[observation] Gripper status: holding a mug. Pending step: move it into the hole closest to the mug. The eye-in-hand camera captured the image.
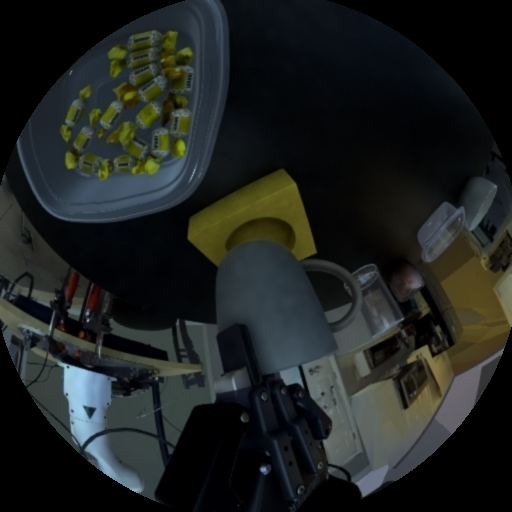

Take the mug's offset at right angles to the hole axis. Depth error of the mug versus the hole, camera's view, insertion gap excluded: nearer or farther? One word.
nearer

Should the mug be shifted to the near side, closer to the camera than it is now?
No

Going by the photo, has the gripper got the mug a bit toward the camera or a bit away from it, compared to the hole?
A bit toward the camera, 3.8 mm.

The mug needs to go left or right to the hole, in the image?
Right

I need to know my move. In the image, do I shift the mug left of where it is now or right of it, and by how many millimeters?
Right of it, 11.3 mm

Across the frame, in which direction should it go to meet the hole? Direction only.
right

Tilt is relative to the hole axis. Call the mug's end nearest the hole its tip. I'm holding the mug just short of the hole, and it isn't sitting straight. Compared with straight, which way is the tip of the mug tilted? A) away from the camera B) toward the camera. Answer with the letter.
B

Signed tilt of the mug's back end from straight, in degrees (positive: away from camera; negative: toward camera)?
+3.2°

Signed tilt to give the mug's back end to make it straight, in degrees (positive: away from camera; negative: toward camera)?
-3.2°
